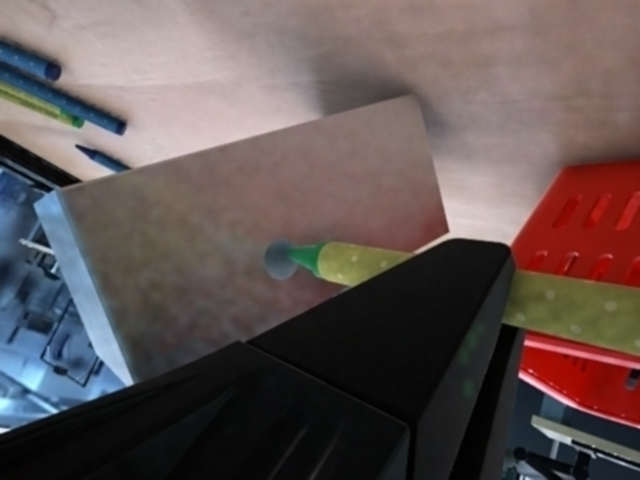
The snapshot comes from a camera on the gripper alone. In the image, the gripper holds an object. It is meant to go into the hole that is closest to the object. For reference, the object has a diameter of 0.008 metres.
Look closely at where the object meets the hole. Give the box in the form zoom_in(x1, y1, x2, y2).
zoom_in(230, 190, 370, 330)
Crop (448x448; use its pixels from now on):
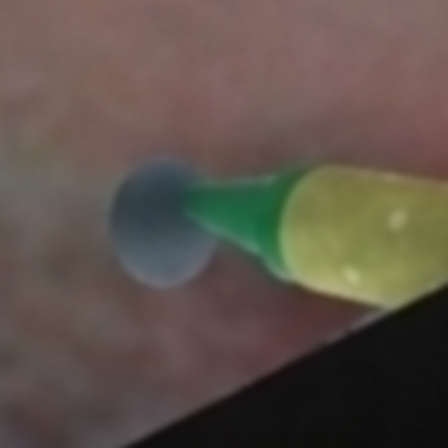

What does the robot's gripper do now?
Tilt the object's rear end 5° up in the image and 7° toward the camera, pivoting on its leading end. Shift the object 2 mm down in the image. Then slide it straight in.

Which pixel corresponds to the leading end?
(190, 200)

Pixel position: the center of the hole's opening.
(166, 222)

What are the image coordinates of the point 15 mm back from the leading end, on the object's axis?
(337, 229)

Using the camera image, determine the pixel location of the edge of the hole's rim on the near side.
(109, 219)

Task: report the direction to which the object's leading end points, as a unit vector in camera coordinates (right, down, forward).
[-0.67, -0.10, 0.74]

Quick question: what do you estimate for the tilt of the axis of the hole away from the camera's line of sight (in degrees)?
31

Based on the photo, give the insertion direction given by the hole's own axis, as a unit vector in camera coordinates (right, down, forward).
[-0.58, 0.00, 0.82]

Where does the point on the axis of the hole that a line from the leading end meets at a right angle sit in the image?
(188, 223)

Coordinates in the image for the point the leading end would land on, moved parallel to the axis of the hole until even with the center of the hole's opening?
(168, 199)
